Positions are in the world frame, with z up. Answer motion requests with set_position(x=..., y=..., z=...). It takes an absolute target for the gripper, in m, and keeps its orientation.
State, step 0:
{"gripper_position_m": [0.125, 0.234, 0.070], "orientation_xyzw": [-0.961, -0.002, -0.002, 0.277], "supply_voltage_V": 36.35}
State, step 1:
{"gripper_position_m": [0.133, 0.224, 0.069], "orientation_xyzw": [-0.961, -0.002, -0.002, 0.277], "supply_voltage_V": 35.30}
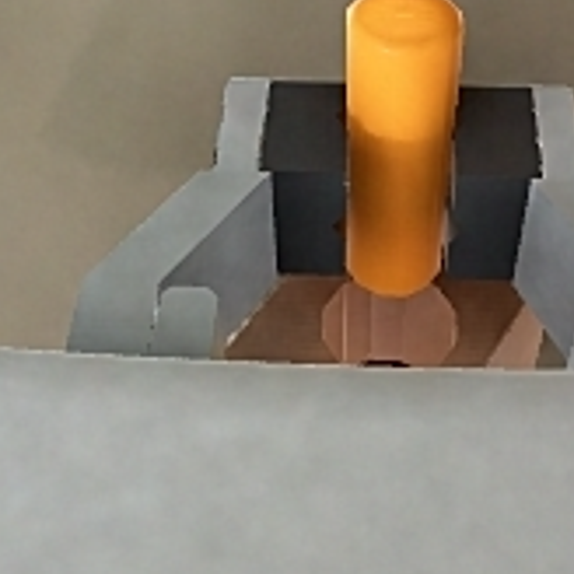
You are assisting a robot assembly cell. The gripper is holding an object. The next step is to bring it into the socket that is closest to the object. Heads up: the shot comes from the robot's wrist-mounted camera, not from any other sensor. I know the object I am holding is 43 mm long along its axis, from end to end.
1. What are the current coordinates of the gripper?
[0.133, 0.224, 0.069]
